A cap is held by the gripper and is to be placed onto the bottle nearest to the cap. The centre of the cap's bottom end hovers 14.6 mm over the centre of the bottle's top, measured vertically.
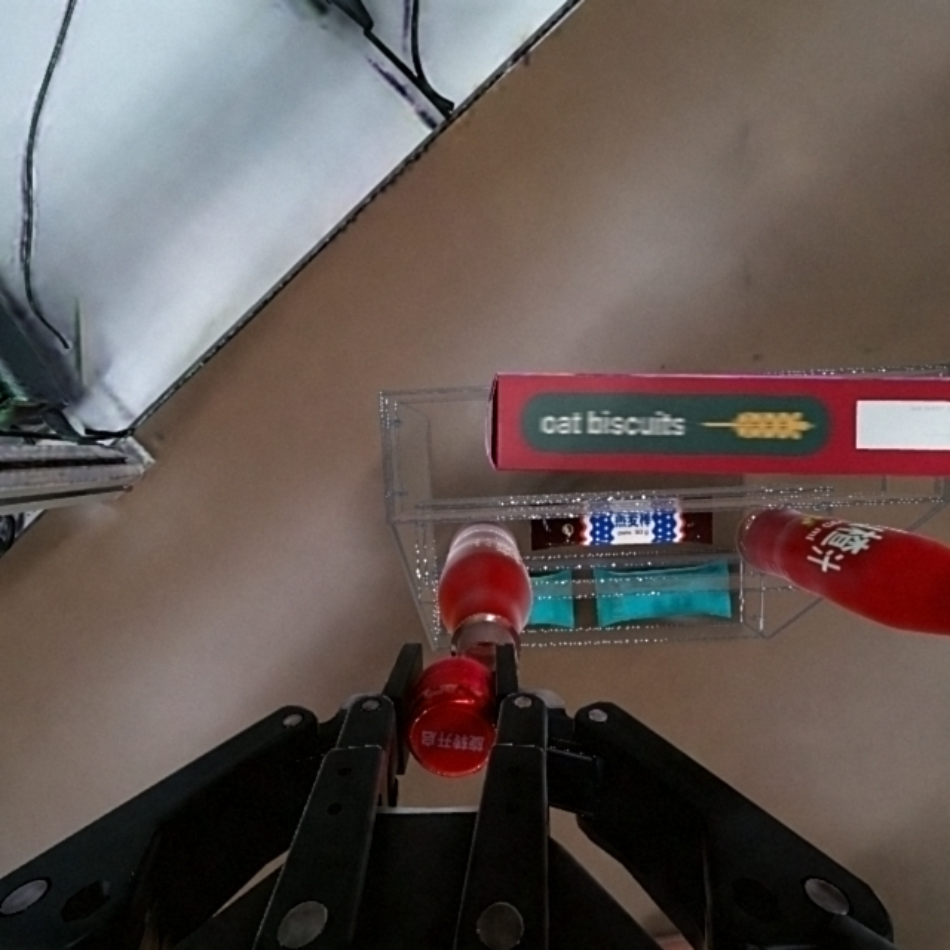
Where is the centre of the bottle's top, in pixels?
(486, 671)
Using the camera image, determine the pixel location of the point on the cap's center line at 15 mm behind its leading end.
(453, 729)
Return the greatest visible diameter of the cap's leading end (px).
85 px
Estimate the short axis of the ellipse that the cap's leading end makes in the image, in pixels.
76 px
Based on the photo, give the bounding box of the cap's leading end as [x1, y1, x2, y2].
[414, 655, 498, 731]
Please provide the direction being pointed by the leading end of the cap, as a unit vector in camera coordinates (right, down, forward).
[0.01, -0.17, 0.99]
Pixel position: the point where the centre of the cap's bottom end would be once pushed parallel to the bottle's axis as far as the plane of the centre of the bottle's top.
(459, 670)
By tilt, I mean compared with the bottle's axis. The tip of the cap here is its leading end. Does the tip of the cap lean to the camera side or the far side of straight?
It leans to the camera side, by 6°.
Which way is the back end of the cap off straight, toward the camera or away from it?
Away from the camera, by 6°.
